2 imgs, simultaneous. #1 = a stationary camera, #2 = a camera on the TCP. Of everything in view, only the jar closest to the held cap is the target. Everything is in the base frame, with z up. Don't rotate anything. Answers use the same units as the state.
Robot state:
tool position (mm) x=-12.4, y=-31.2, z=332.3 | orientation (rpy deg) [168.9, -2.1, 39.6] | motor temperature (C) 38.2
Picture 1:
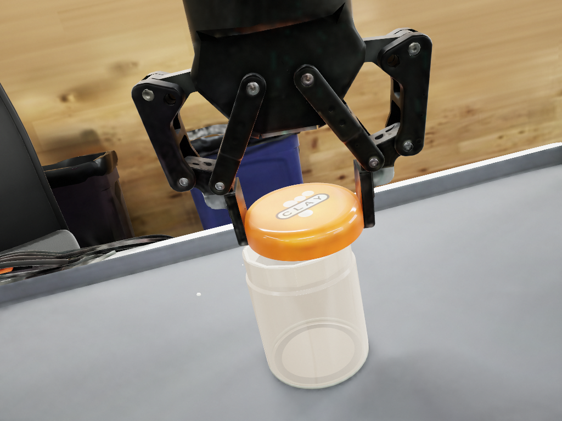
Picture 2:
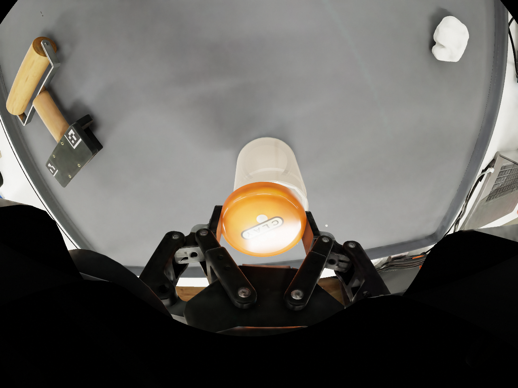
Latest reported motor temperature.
38.2 C
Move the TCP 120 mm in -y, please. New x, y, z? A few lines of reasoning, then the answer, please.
Now at x=-12.4, y=-31.2, z=332.3
Move by x=0.0, y=-120.0, z=0.0
x: -12.4 + 0.0 = -12.4
y: -31.2 - 120.0 = -151.2
z: 332.3 + 0.0 = 332.3
Answer: x=-12.4, y=-151.2, z=332.3
